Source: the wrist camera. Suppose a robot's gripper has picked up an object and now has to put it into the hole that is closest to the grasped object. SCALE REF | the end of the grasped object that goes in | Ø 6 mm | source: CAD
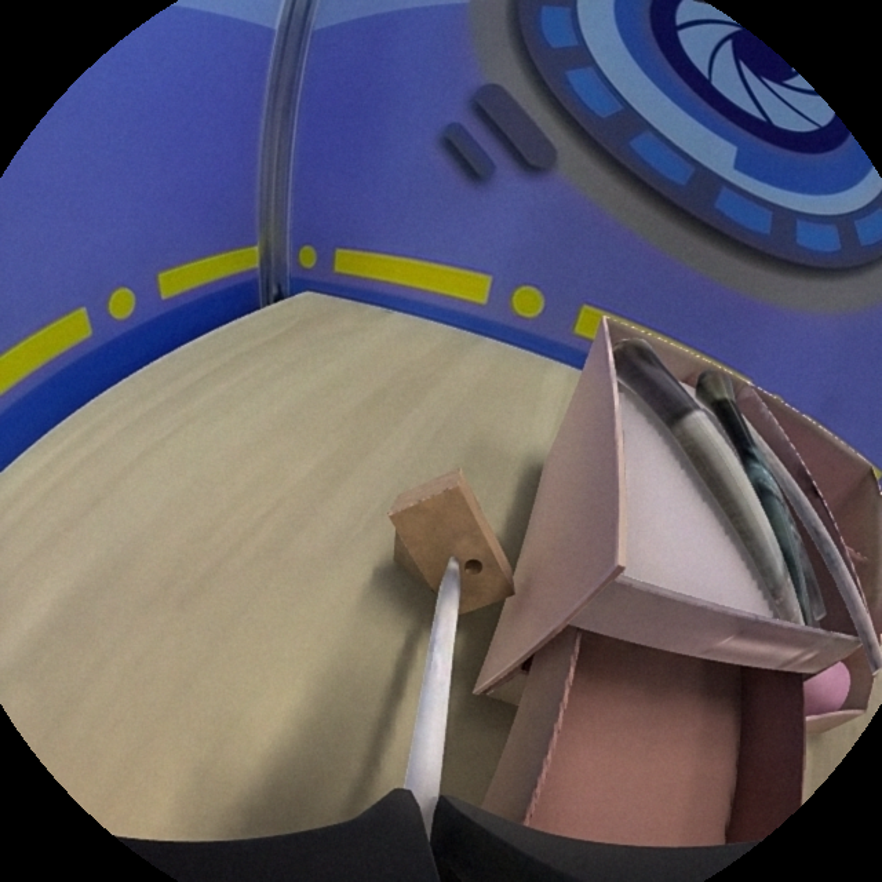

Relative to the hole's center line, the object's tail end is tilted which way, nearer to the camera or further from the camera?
Further
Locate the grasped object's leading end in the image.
[454, 560]
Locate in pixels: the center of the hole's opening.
[473, 566]
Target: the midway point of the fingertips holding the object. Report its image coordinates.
[417, 816]
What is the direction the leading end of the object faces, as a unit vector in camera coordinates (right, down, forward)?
[0.11, -0.33, 0.94]
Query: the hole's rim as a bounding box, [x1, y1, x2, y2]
[463, 559, 482, 574]
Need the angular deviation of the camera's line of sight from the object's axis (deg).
38.9
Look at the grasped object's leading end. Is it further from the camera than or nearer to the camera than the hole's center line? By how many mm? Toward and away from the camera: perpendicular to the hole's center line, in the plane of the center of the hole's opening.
3.1 mm nearer
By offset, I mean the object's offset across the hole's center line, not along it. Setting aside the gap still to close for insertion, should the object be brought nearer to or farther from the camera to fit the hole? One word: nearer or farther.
farther
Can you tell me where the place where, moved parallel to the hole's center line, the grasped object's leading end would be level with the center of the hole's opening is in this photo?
[454, 558]
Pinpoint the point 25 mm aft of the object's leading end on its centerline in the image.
[447, 611]
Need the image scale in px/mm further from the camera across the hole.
2.3
